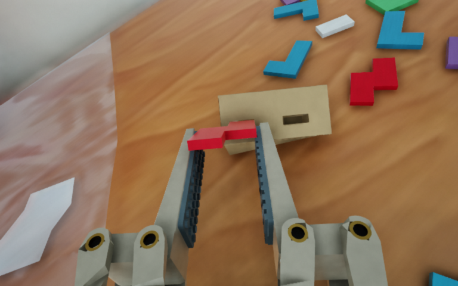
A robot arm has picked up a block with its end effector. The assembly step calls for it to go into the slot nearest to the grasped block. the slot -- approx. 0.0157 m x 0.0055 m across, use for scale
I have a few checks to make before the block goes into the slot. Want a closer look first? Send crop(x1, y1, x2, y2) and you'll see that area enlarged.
crop(180, 70, 280, 170)
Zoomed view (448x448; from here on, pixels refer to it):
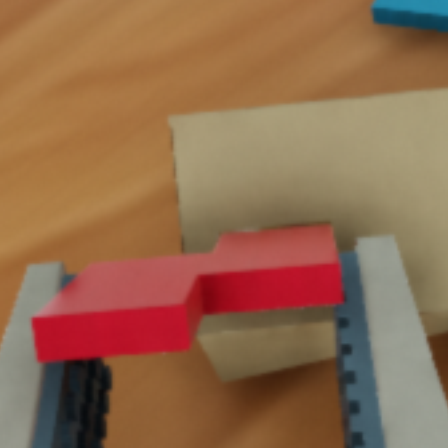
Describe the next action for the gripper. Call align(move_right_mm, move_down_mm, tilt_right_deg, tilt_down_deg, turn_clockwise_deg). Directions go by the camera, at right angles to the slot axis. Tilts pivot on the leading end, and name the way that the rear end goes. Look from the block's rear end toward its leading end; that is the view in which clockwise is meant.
align(-0.1, -0.1, 4, -13, -1)
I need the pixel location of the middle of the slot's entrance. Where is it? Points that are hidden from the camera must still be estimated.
(275, 245)
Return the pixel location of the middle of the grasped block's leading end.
(276, 245)
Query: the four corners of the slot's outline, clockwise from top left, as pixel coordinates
(215, 231), (330, 220), (334, 260), (219, 271)
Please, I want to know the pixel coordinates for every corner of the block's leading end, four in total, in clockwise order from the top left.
(220, 233), (330, 224), (333, 257), (223, 266)
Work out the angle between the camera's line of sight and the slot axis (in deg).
4.8
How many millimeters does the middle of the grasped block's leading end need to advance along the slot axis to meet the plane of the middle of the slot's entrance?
Unclear when looking along the axis: roughly 0 to 13 mm. A side view would settle it.
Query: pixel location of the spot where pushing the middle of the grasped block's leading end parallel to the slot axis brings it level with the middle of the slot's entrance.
(276, 246)
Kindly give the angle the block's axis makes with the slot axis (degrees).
13.6
